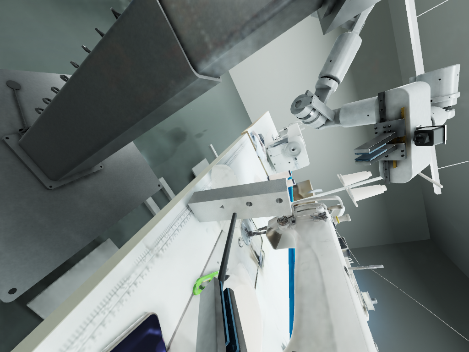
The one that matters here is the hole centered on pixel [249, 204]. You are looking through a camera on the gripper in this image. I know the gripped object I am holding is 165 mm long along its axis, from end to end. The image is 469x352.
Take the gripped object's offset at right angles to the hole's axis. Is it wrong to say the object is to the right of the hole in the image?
Yes
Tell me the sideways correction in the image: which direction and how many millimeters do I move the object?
Right, 18.9 mm
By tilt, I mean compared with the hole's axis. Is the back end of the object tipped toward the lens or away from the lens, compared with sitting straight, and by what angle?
Toward the lens, 13°
